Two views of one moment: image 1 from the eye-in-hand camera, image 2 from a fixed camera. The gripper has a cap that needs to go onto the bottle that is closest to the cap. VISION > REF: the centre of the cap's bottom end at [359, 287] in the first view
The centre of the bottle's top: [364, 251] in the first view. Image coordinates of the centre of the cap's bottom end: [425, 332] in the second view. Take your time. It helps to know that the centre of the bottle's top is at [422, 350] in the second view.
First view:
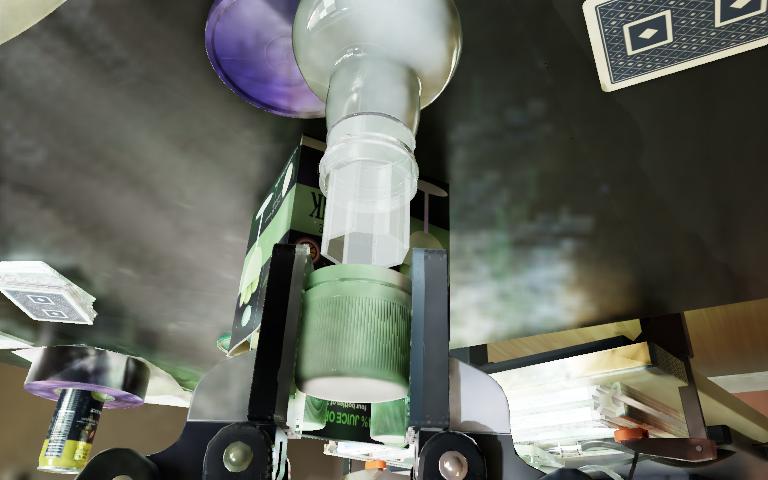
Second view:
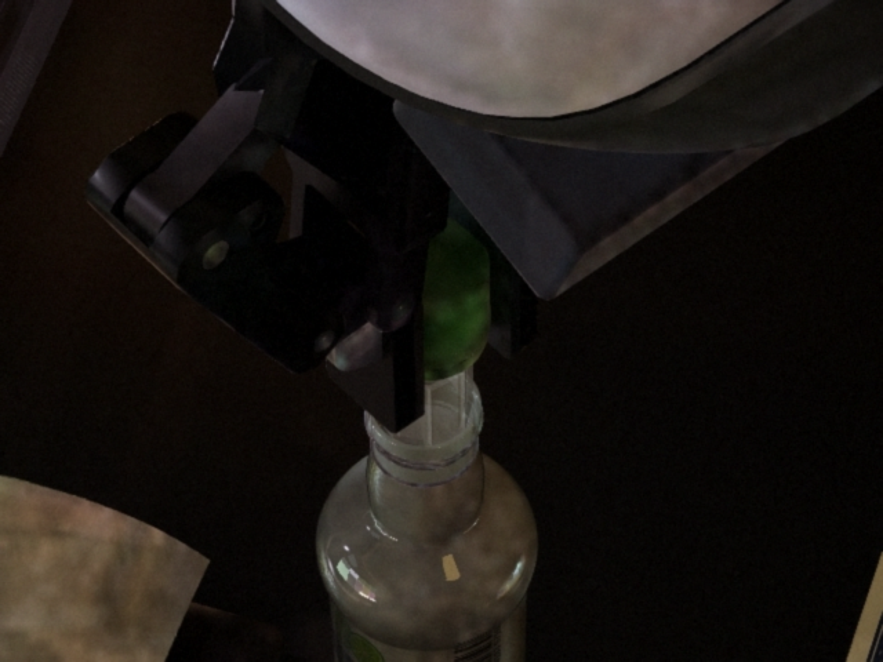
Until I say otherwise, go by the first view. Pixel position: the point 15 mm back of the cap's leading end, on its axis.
[355, 353]

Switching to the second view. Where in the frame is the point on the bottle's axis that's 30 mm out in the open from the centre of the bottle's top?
[419, 256]

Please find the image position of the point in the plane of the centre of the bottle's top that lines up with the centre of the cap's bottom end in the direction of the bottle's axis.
[426, 357]

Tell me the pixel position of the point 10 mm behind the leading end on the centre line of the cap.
[425, 301]

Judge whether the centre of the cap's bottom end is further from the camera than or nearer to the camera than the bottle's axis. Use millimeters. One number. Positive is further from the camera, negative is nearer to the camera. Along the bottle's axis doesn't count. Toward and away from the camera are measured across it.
-2

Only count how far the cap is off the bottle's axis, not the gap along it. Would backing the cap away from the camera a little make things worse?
No

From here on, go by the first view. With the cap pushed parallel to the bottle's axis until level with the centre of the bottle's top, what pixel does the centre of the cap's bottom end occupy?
[362, 254]

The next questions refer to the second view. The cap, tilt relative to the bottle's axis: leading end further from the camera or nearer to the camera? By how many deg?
1 degree further

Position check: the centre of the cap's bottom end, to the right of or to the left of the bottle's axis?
right

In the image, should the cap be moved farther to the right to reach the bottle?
No

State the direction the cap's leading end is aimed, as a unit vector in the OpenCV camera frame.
[0.00, 0.61, 0.79]

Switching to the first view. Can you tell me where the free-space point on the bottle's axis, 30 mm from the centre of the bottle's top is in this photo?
[356, 382]

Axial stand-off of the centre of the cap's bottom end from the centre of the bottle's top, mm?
8 mm

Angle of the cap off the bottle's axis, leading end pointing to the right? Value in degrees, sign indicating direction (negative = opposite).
0
